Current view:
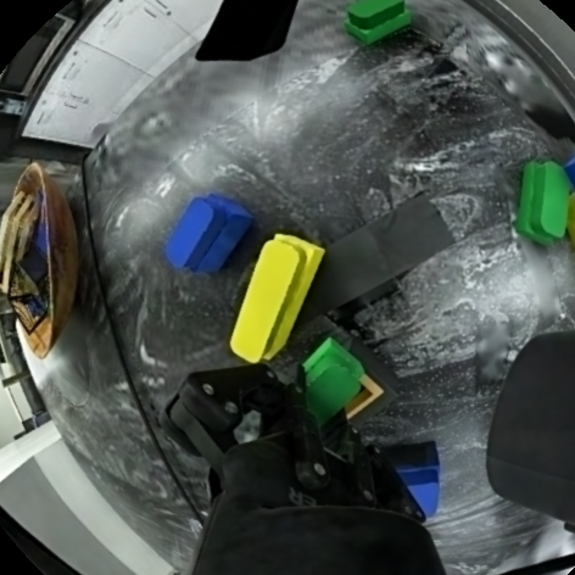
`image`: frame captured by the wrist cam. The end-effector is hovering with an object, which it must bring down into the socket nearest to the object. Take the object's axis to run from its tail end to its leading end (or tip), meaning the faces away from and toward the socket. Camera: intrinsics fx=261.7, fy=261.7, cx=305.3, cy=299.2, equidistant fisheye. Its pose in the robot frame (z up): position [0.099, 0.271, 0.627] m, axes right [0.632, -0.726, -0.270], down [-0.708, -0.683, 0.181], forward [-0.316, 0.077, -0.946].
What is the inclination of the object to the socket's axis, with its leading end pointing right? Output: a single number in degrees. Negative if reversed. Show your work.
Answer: Leading end at (316, 379)
30 mm back along its center line: (317, 400)
If it were straight, that would be at (305, 400)
The difference has a component of 11.0 px right
At about 1.56 px/mm, that's 11.0 / 1.56 = 7.1 mm
Its tail end leans asin(7.1 / 30) = 14° that way, so its leading end points left
So: -14
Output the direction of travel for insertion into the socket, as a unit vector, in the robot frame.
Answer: [0.00, 0.00, -1.00]
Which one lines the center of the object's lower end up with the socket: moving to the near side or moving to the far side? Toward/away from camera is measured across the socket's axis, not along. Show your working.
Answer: Leading end at (316, 379), socket at (330, 404)
Gap along the axis ≈ 9.0 mm
Pushed straight in, it lands at (319, 374)
Its miss has a component of 23.4 px to the near side
Scale that way ≈ 1.06 px/mm
Offset = 23.4 / 1.06 = 22.1 mm
So: Far side
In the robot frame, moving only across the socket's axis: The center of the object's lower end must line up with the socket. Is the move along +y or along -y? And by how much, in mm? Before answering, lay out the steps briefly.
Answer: Move right ≈ 17.8 mm, along [0.40, -0.92, 0.00]
Move to the far side ≈ 22.1 mm, along [-0.92, -0.40, 0.00]
y: 17.8 × -0.92 + 22.1 × -0.4 = -25.2 mm
So: 25.2 mm -y
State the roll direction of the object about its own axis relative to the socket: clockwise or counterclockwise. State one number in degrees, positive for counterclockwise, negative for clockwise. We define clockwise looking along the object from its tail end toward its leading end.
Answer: 0
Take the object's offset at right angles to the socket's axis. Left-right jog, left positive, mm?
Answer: -17.8 mm
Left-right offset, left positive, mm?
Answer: 17.8 mm
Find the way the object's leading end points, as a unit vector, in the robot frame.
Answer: [-0.19, 0.17, -0.97]
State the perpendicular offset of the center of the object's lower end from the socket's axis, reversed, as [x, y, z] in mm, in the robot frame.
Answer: [-13.2, -25.1, 0.0]
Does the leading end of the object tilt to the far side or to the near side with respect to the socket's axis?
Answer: Far side
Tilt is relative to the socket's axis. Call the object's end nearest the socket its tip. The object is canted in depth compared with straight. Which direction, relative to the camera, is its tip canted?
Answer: Away from the camera
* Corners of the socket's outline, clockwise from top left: (292, 411), (344, 367), (373, 394), (319, 434)
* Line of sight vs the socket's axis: 35 deg
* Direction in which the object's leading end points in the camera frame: [0.01, -0.16, 0.99]
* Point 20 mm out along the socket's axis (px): (325, 418)
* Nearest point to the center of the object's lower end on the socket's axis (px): (328, 410)
